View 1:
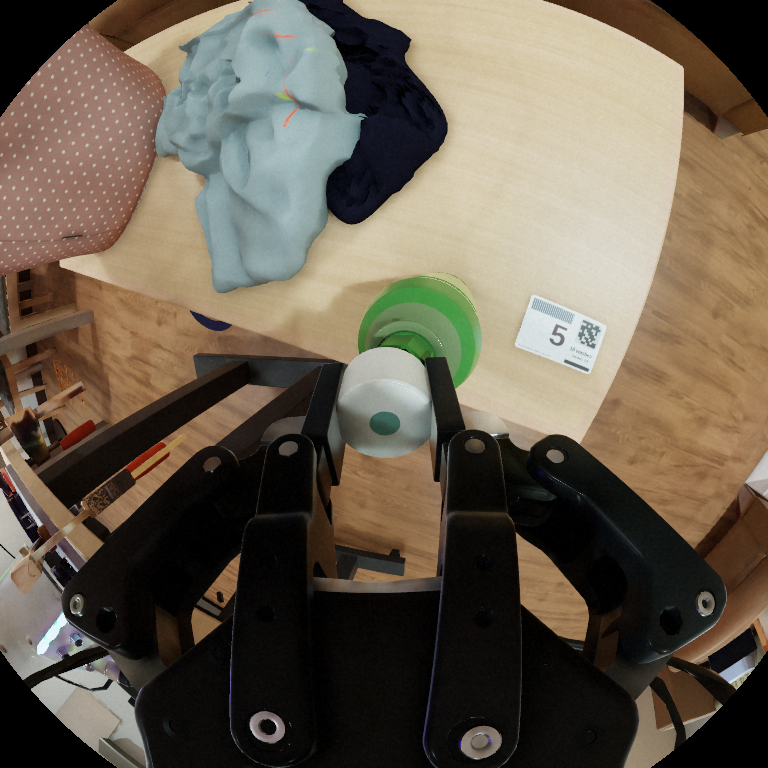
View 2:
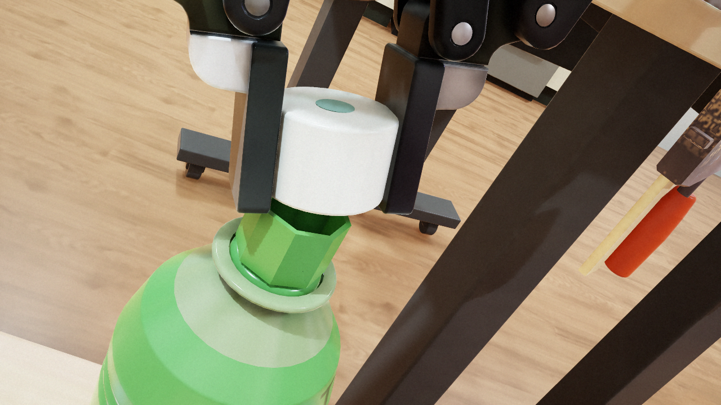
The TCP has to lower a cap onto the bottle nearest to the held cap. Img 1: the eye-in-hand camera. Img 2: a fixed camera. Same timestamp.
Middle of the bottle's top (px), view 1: (396, 376)
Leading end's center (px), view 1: (386, 385)
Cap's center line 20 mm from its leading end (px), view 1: (384, 422)
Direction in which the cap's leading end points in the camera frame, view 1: [0.02, -0.54, 0.84]
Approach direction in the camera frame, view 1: [0.25, -0.35, 0.90]
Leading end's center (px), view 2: (321, 187)
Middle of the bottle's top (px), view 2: (305, 204)
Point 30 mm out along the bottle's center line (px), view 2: (358, 101)
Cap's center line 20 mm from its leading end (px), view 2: (334, 108)
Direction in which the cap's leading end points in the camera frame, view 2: [-0.18, 0.89, 0.43]
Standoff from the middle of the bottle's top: 5.0 mm
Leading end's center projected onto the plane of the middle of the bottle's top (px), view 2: (313, 203)
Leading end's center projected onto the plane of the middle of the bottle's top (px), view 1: (389, 380)
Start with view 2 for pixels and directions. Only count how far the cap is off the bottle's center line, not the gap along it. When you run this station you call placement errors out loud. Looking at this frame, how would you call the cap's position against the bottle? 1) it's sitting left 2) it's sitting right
2
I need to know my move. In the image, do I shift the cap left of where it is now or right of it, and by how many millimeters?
Left of it, 1.6 mm
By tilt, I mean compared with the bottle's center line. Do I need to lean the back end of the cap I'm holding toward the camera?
Yes.
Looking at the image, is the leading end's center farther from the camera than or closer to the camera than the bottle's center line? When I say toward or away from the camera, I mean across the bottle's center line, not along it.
Farther
